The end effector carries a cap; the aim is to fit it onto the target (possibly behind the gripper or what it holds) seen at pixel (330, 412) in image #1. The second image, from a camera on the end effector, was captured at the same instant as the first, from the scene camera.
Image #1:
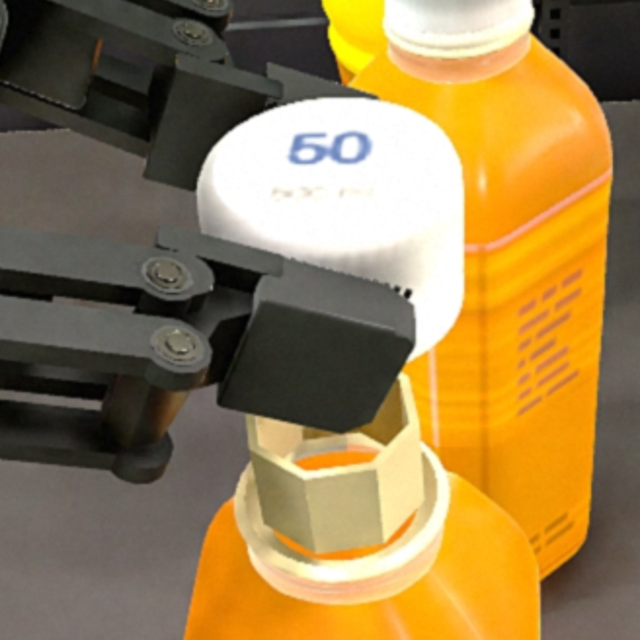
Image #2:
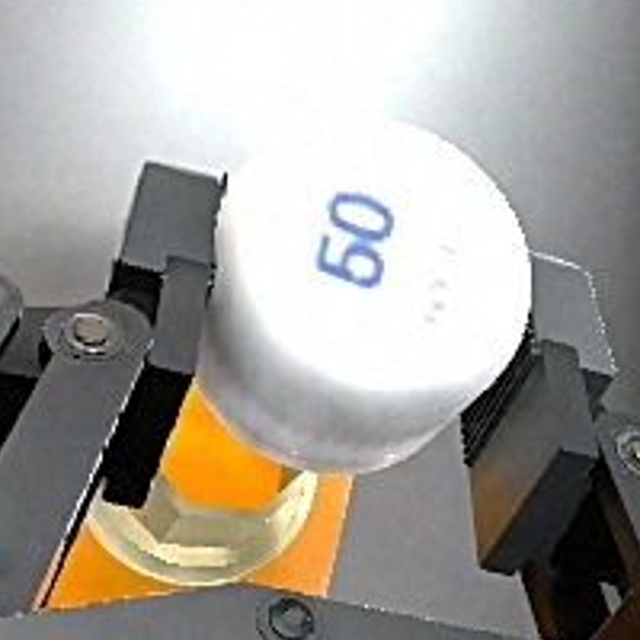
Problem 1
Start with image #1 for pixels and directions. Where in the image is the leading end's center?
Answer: [337, 295]

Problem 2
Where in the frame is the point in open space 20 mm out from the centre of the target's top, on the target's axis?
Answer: [316, 310]

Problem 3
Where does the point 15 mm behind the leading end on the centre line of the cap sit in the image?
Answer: [329, 201]

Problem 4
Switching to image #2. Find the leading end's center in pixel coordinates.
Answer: [326, 331]

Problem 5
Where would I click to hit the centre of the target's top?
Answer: [230, 420]

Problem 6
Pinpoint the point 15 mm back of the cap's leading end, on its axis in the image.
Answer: [367, 274]

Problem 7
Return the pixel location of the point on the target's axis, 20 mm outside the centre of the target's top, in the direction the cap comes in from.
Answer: [269, 368]

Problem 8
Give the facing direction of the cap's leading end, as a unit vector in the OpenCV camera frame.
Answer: [-0.30, 0.44, 0.85]

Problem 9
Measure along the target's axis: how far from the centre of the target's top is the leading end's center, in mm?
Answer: 26 mm

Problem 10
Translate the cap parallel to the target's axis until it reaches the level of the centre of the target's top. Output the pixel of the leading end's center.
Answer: [268, 403]

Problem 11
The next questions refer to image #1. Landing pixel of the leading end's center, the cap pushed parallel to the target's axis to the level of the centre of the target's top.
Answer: [353, 433]

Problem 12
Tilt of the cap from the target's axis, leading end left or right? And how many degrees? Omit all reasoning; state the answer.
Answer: left, 1 deg

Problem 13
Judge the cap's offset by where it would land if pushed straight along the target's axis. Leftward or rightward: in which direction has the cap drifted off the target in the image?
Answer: Rightward

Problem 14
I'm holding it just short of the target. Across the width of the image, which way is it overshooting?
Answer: To the right.

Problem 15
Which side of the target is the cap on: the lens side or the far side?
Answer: the lens side

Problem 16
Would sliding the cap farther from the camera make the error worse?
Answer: No
